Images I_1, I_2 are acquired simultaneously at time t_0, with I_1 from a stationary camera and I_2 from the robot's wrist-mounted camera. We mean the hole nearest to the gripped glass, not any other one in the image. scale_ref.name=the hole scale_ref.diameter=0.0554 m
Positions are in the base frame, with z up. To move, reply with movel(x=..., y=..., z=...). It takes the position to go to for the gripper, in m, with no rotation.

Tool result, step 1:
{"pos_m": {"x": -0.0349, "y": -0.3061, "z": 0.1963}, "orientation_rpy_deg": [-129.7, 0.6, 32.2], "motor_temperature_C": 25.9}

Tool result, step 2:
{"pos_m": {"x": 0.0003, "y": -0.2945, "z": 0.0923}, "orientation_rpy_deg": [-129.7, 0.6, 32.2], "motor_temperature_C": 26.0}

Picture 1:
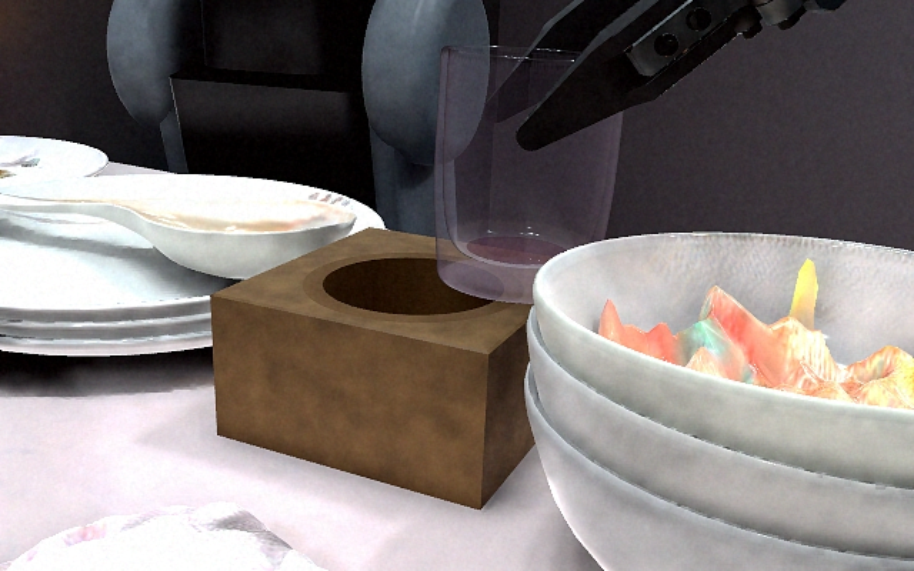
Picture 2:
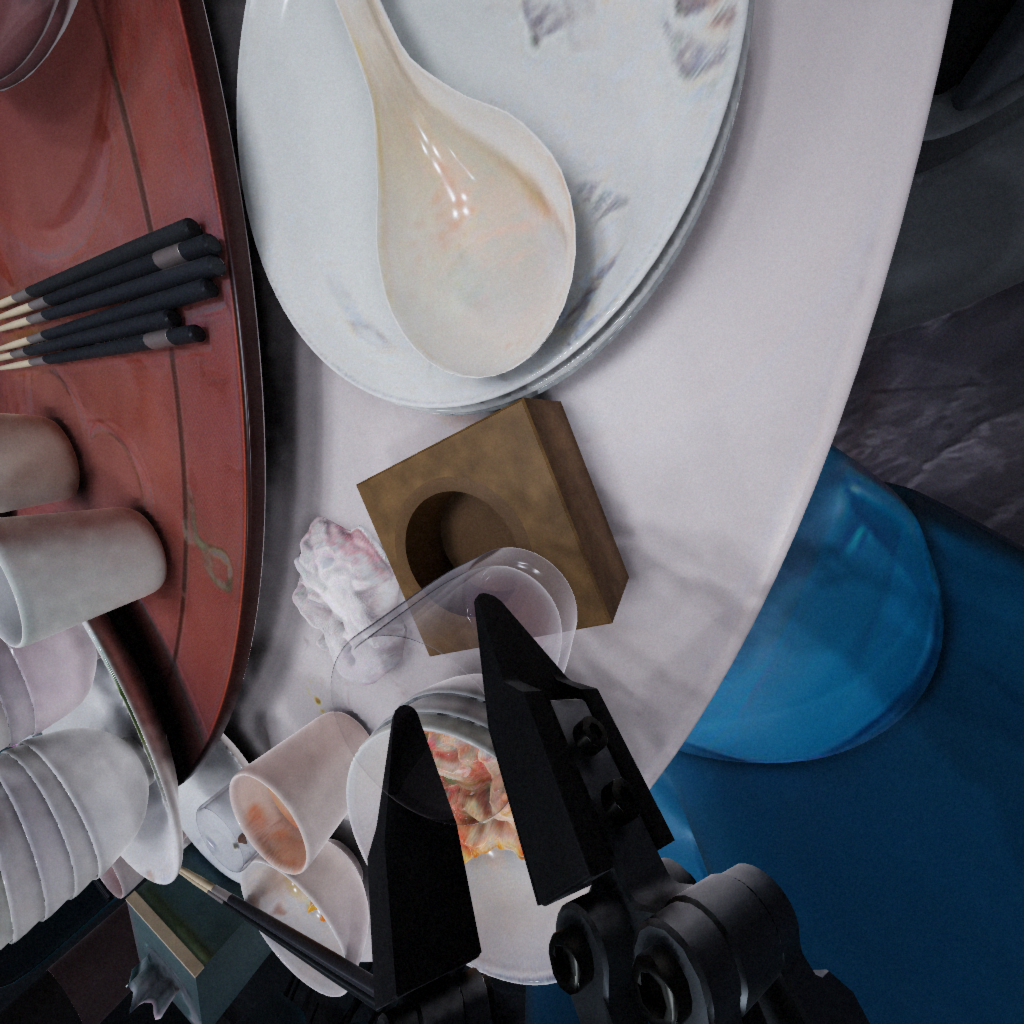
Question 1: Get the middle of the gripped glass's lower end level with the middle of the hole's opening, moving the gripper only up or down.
movel(x=0.0003, y=-0.2945, z=0.0916)
